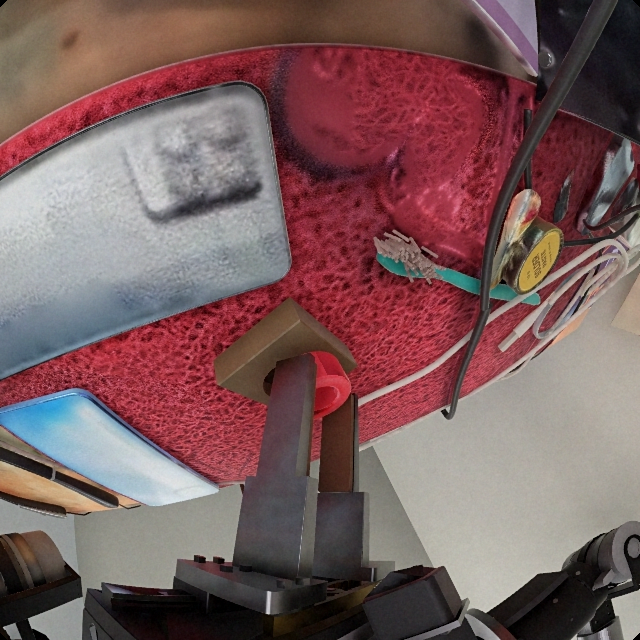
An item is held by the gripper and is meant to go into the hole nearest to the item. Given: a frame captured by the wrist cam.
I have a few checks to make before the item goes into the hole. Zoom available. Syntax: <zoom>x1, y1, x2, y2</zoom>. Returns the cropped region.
<zoom>260, 280, 410, 430</zoom>
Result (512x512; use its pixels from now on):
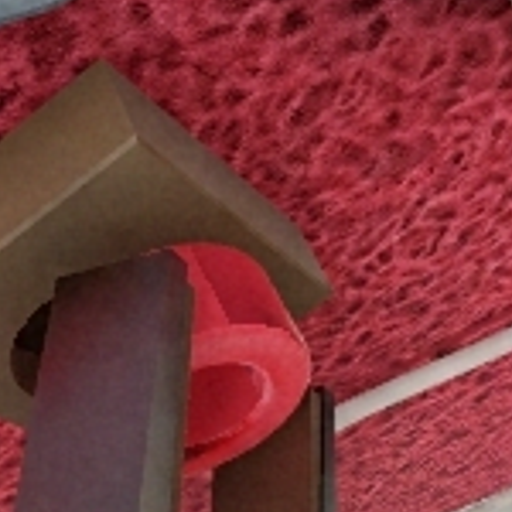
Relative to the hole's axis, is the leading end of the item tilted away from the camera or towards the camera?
Away
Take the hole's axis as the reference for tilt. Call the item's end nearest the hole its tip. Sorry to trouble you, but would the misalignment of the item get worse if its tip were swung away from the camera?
Yes
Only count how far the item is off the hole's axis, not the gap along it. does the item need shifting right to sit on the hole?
no
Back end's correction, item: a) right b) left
b
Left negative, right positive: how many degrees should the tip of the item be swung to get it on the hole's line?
2°
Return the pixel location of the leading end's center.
(161, 323)
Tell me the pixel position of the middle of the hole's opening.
(121, 340)
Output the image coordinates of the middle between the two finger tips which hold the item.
(207, 349)
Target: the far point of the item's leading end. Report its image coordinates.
(184, 382)
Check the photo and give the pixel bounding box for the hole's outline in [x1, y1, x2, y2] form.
[10, 263, 228, 406]
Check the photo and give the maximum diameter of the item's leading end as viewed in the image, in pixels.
228 px
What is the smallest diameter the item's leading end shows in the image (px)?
138 px
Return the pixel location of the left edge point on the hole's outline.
(14, 381)
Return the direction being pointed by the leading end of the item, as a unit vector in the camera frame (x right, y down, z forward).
[-0.36, -0.61, 0.71]
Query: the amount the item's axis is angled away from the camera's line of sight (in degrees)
53 degrees
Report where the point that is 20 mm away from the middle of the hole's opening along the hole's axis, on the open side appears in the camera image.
(168, 461)
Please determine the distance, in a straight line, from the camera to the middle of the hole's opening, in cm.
14.6 cm
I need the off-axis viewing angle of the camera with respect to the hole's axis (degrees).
56 degrees
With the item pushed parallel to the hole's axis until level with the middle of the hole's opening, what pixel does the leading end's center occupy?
(158, 315)
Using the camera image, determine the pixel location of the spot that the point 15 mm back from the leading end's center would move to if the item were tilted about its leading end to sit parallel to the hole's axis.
(199, 413)
